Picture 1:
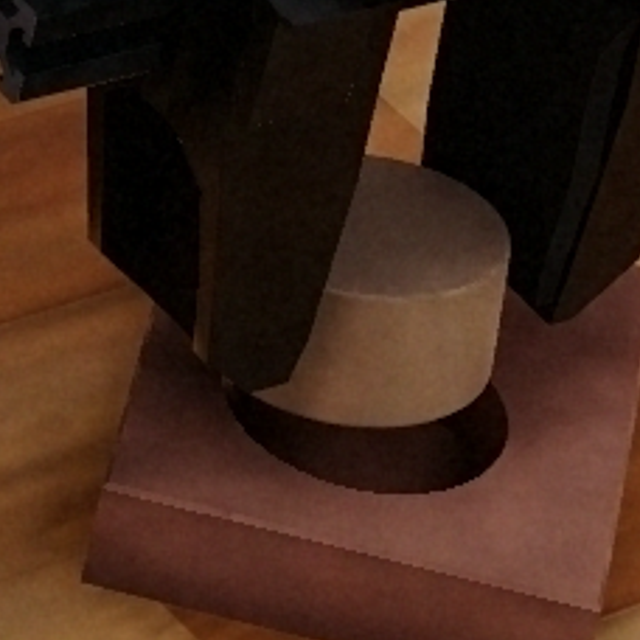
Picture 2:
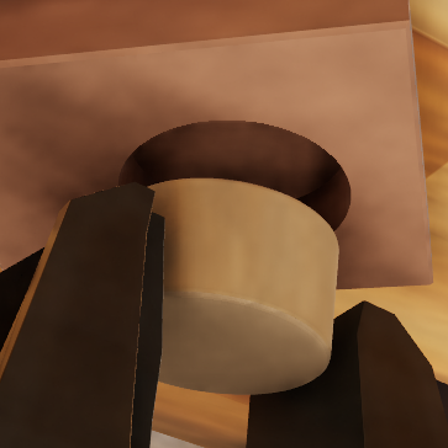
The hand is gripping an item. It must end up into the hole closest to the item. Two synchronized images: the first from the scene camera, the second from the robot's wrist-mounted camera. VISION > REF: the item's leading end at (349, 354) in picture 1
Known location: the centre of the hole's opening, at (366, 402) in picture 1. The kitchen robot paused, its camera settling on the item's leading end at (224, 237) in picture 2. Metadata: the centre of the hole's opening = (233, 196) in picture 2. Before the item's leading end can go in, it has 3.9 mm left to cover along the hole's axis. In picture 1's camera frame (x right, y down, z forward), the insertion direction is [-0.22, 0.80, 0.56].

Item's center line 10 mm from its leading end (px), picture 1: (362, 263)
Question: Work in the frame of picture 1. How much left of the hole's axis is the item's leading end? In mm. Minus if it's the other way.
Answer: 2.7
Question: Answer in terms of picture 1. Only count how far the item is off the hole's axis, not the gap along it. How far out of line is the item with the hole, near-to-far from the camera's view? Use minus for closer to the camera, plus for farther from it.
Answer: +1.3 mm
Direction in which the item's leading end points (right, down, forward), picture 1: [-0.14, 0.86, 0.49]
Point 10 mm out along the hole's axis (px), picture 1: (387, 318)
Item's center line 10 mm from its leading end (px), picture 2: (214, 313)
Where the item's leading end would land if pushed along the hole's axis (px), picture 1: (341, 387)
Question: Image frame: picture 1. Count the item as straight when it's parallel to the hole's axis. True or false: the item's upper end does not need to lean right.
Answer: false
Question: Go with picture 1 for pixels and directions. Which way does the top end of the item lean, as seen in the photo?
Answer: Left
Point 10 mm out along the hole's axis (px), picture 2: (229, 266)
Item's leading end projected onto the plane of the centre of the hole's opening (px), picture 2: (226, 210)
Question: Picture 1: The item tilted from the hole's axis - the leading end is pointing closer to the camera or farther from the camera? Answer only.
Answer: Closer
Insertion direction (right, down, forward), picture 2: [0.07, -0.77, 0.63]
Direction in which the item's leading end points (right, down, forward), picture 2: [0.13, -0.83, 0.54]
